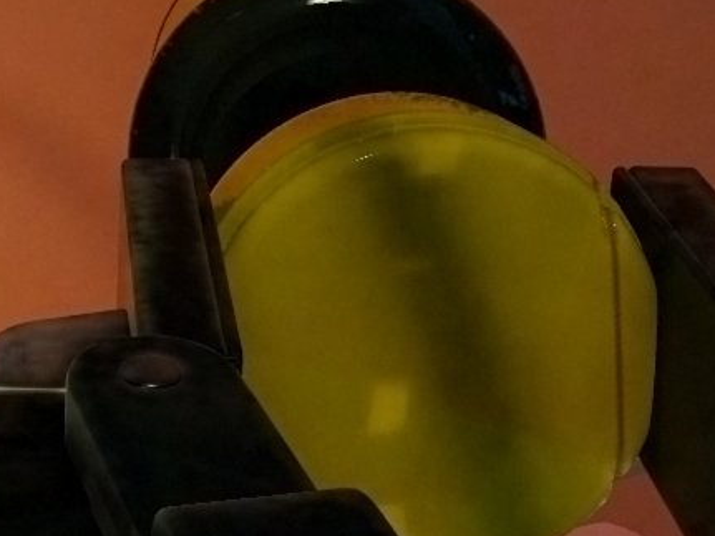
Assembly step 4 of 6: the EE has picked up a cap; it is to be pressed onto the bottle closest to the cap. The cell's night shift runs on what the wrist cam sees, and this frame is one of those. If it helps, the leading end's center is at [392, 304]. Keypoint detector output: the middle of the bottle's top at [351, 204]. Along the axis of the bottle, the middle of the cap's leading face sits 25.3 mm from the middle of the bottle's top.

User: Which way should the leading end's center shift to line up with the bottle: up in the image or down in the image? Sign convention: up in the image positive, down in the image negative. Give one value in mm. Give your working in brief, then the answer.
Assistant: Leading end at [392, 304], bottle at [351, 204]
Gap along the axis ≈ 25.3 mm
Pushed straight on, it lands at [370, 246]
Its miss has a component of 41.3 px down in the image
Scale that way ≈ 9.33 px/mm
Offset = 41.3 / 9.33 = 4.4 mm
So: +4.4
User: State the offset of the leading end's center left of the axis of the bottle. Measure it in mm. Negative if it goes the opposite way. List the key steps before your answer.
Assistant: Leading end at [392, 304], bottle at [351, 204]
Gap along the axis ≈ 25.3 mm
Pushed straight on, it lands at [370, 246]
Its miss has a component of 20.3 px right
Scale that way ≈ 9.64 px/mm
Offset = 20.3 / 9.64 = 2.1 mm
So: -2.1
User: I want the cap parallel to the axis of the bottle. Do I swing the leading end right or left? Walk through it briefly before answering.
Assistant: Leading end at [392, 304]
10 mm back along its center line: [416, 337]
If it were straight, that would be at [403, 332]
The difference has a component of 13.2 px right
At about 11.79 px/mm, that's 13.2 / 11.79 = 1.1 mm
Its rear end leans asin(1.1 / 10) = 6° that way, so its leading end points left
So: right
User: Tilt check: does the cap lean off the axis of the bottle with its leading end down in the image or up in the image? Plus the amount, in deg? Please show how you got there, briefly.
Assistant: Leading end at [392, 304]
10 mm back along its center line: [416, 337]
If it were straight, that would be at [403, 332]
The difference has a component of 4.6 px down in the image
At about 11.3 px/mm, that's 4.6 / 11.3 = 0.4 mm
Its rear end leans asin(0.4 / 10) = 2° that way, so its leading end points up in the image
So: 2° up
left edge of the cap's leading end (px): [176, 304]
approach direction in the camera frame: [0.13, -0.10, 0.99]
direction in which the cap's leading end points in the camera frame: [0.02, -0.14, 0.99]
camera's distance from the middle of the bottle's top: 19.8 cm
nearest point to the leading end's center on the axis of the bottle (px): [370, 256]
